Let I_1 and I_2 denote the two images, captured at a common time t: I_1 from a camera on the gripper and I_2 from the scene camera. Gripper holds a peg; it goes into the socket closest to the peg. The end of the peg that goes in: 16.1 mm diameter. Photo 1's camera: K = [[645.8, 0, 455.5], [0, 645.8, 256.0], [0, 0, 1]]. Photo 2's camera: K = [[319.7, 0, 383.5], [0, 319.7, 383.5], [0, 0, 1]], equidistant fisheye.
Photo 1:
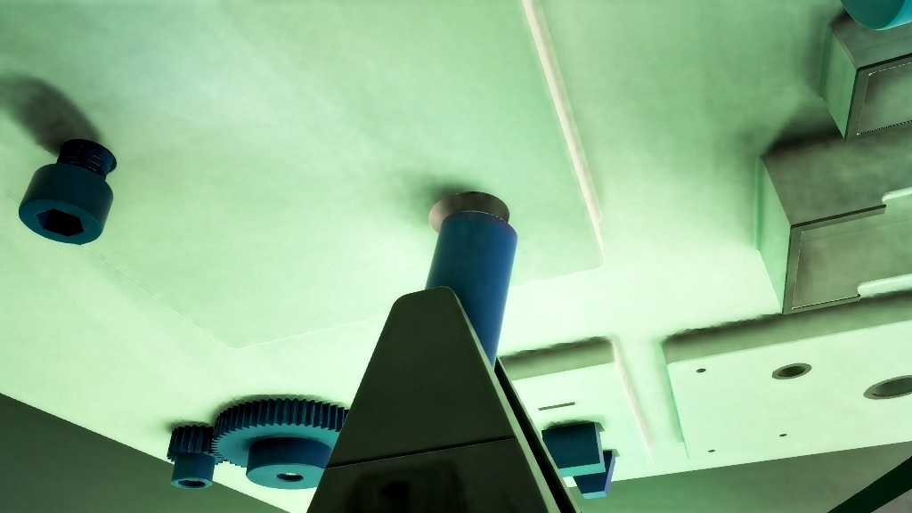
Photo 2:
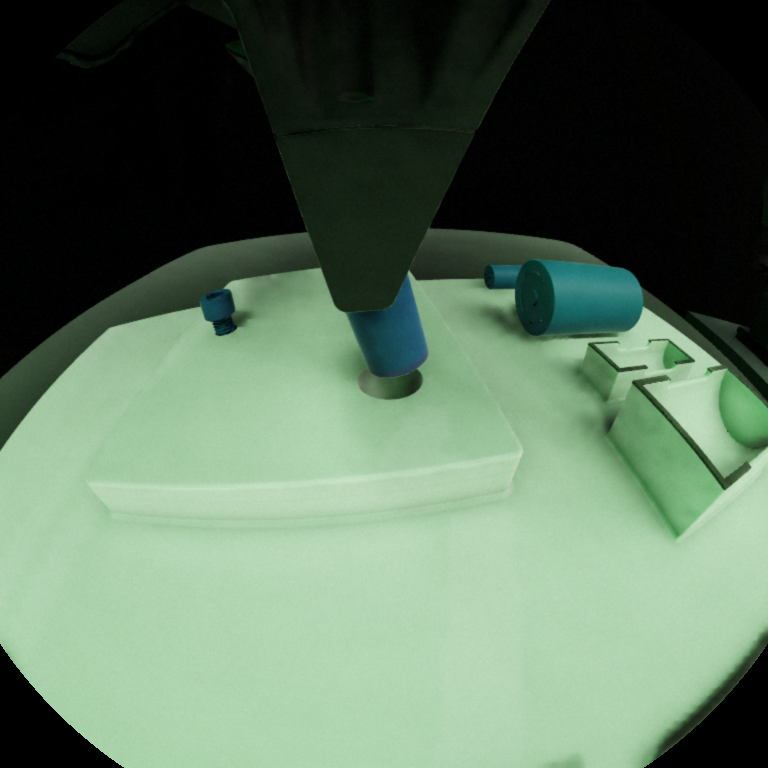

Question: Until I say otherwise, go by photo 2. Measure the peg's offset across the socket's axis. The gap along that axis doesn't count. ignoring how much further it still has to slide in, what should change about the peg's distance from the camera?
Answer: make it closer
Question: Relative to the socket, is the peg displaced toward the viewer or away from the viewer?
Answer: Away from the viewer
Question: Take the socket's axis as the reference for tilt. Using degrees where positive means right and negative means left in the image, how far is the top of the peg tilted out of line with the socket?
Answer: -14°
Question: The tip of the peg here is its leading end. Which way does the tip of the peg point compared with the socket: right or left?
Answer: Right
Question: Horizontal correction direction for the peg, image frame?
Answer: left
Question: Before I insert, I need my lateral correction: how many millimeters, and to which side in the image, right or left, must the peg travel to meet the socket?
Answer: 2 mm, left
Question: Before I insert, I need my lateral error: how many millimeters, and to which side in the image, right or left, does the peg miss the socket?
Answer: 2 mm, right
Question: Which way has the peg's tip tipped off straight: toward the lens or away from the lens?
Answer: Away from the lens, by 2°.
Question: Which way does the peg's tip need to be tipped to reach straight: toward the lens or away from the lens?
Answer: Toward the lens, by 2°.
